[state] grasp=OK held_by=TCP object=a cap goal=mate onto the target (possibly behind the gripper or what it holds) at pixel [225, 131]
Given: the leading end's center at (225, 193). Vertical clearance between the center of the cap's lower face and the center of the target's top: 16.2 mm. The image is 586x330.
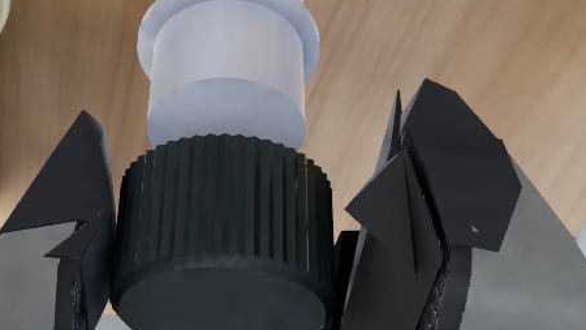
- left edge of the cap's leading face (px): (120, 189)
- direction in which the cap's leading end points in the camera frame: [0.04, -0.81, 0.58]
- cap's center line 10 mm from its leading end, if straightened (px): (224, 250)
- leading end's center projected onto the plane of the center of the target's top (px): (228, 111)
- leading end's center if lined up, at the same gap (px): (223, 213)
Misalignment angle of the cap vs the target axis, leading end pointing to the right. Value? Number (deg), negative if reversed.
0
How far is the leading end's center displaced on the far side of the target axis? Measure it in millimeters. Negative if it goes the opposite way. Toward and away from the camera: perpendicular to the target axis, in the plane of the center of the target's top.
-5
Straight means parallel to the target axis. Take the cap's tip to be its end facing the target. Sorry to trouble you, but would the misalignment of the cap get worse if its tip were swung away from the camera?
No
